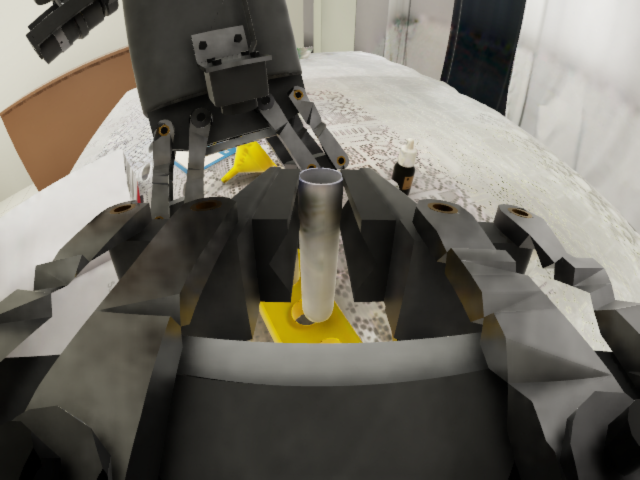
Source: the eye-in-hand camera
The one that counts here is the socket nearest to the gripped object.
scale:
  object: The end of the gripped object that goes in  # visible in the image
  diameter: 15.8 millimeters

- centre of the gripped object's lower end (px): (317, 314)
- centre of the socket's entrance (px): (306, 311)
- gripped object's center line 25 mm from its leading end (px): (318, 279)
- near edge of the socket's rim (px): (306, 325)
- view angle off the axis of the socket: 28°
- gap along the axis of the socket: 4.9 mm
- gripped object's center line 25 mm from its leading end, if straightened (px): (317, 289)
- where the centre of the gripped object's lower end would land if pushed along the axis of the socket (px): (317, 318)
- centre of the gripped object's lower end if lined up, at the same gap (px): (306, 307)

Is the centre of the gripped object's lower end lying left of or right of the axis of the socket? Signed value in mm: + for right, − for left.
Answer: 5.8

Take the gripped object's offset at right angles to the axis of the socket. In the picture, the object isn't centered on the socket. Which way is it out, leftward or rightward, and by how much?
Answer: Rightward, 5.8 mm

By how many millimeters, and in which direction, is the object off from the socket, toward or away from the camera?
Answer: 4.3 mm toward the camera

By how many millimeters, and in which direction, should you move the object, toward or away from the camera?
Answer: 4.3 mm away from the camera

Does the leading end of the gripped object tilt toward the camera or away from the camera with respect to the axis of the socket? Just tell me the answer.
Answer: toward

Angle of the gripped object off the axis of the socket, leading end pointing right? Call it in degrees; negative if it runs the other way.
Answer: -1
